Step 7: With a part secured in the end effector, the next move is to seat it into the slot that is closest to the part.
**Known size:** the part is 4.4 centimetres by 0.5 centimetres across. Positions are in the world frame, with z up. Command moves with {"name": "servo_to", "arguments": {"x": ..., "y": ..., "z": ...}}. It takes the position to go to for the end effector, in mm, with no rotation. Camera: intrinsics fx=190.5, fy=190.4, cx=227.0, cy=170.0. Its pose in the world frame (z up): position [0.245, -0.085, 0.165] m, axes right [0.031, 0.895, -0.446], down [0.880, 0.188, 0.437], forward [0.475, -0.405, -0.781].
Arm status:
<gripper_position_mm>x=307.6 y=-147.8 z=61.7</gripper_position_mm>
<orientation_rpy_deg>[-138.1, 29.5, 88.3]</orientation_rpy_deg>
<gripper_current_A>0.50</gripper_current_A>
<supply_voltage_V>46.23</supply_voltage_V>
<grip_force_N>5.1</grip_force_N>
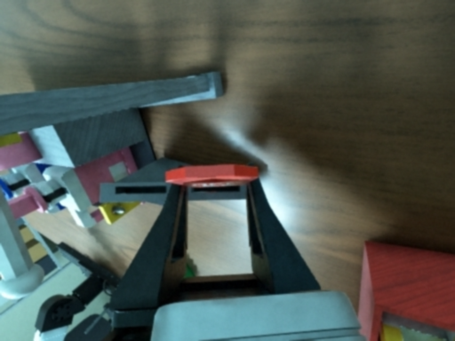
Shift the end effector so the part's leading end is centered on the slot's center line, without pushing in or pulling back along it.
{"name": "servo_to", "arguments": {"x": 311.4, "y": -149.1, "z": 65.3}}
